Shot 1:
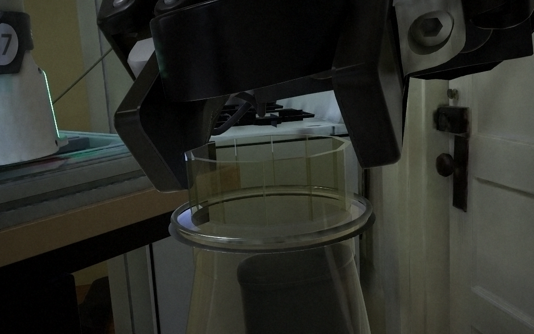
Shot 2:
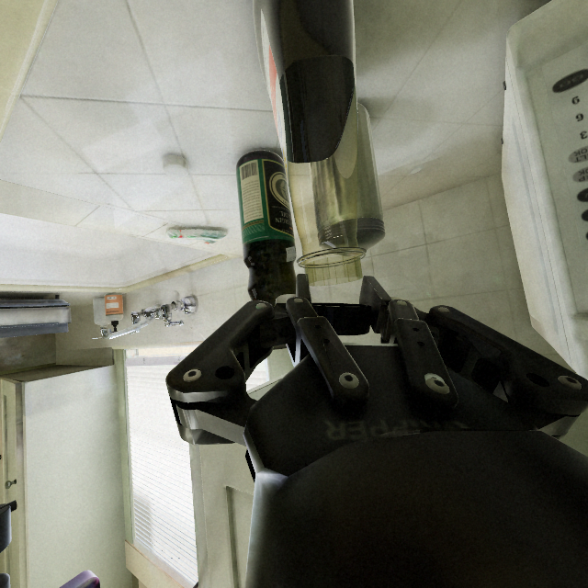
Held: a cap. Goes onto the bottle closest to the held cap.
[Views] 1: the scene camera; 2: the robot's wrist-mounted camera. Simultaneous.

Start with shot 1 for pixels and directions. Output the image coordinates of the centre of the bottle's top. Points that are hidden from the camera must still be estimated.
(267,146)

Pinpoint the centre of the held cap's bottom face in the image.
(264,77)

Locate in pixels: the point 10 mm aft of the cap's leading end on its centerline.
(252,28)

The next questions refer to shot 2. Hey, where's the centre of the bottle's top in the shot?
(333,281)

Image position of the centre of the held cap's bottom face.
(337,304)

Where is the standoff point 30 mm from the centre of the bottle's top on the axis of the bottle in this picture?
(340,330)

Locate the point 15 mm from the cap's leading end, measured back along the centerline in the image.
(336,328)

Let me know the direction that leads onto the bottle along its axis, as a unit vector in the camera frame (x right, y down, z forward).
[-0.12, -0.99, 0.09]

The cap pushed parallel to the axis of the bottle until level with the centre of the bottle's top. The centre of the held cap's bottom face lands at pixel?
(334,281)

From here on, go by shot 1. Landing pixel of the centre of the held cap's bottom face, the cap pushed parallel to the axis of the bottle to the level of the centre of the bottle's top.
(268,146)

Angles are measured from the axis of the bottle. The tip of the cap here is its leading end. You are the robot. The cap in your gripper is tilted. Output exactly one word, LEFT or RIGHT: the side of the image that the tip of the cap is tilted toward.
RIGHT

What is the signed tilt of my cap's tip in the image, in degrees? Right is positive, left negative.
10.0°

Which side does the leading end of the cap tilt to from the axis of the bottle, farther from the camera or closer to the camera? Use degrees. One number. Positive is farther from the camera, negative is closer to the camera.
+3.0
